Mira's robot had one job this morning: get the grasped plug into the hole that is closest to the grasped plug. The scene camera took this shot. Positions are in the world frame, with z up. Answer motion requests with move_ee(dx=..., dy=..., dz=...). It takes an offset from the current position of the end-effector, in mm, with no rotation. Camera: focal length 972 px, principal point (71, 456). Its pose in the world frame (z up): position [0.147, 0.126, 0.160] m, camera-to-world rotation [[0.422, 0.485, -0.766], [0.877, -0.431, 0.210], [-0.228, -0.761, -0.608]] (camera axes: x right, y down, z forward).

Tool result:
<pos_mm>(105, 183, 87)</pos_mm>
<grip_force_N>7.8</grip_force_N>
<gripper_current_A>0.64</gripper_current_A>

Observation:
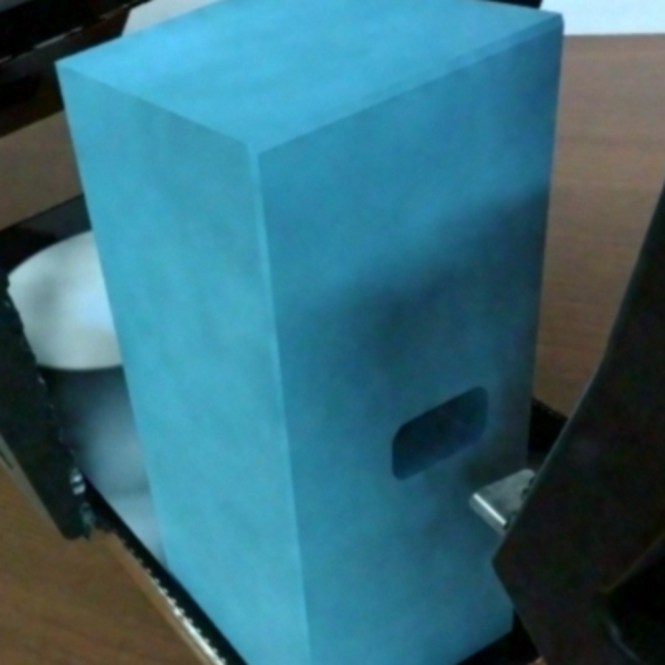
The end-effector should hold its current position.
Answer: move_ee(dx=0, dy=0, dz=0)
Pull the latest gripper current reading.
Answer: 0.64 A
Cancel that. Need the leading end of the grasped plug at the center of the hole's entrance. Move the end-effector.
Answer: move_ee(dx=-8, dy=0, dz=2)
